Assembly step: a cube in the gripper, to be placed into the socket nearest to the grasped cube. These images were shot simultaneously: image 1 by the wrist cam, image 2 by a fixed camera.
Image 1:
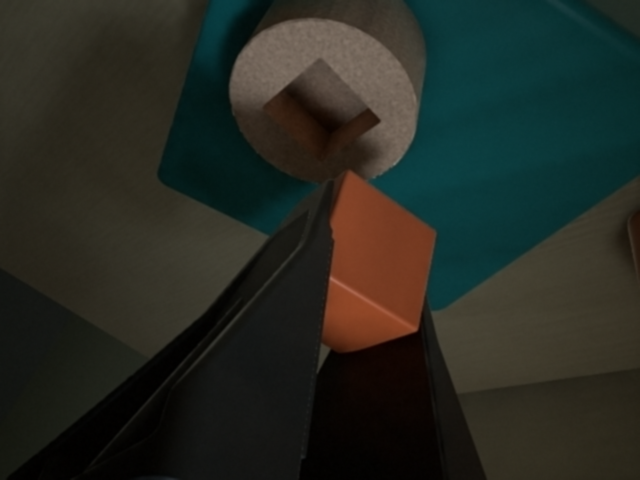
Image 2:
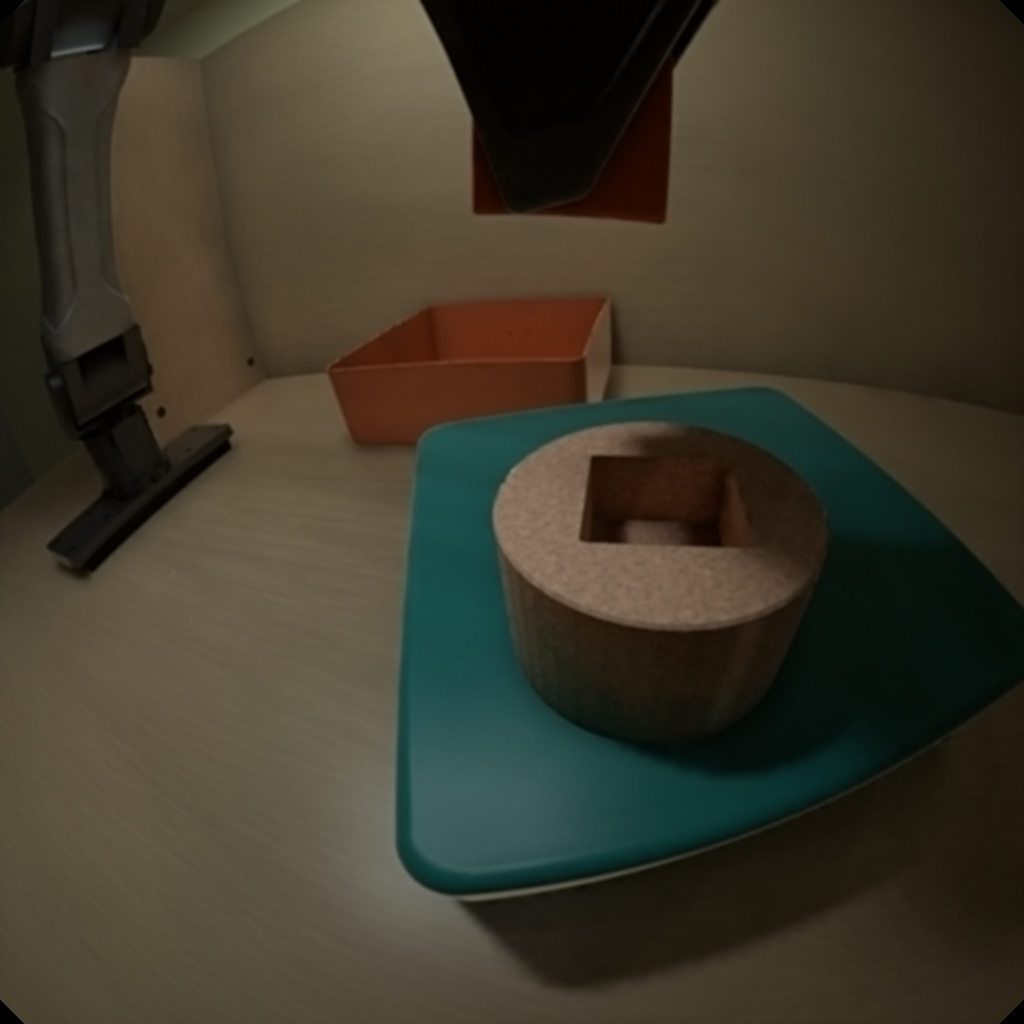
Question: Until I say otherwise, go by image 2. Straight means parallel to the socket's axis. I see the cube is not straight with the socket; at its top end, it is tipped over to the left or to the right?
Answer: It is tipped to the right.
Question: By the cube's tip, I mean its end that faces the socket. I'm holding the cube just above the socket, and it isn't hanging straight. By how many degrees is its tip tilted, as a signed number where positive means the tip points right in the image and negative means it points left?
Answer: -6°
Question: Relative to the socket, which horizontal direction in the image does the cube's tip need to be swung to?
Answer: Right
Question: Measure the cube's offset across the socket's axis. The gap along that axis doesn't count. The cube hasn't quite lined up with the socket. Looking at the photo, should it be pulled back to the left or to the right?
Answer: It should be pulled back to the right.
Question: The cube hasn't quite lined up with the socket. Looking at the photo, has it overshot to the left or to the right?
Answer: It has overshot to the left.
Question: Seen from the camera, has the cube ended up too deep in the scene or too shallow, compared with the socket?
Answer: Too deep
